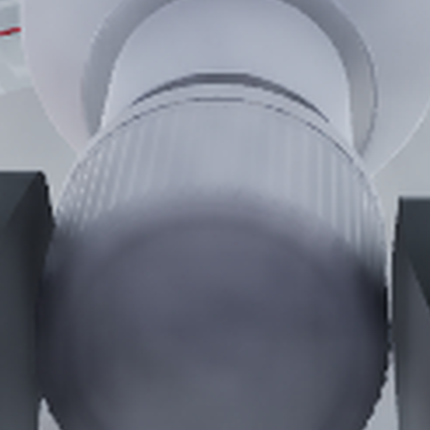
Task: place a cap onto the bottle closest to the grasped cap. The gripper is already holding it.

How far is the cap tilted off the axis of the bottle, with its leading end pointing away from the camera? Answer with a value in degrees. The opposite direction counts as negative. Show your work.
If it were straight, the cap would be seen about 30° from end-on
It's seen about 26° from end-on
Its back end leans 30 - 26 = 4° nearer to the camera, so its leading end points further from the camera
Answer: 4

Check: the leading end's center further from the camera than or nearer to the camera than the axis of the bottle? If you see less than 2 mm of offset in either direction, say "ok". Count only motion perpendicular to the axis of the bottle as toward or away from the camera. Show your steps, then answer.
Leading end at [220, 237], bottle at [222, 192]
Gap along the axis ≈ 3.0 mm
Pushed straight on, it lands at [221, 219]
Its miss has a component of 27.2 px further from the camera
Scale that way ≈ 10.27 px/mm
Offset = 27.2 / 10.27 = 2.6 mm
Answer: further
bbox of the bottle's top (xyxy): [90, 71, 354, 308]
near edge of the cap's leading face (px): [231, 83]
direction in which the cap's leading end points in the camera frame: [0.03, -0.26, 0.97]
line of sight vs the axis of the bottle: 28°
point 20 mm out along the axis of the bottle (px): [212, 318]
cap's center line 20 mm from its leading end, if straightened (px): [210, 370]
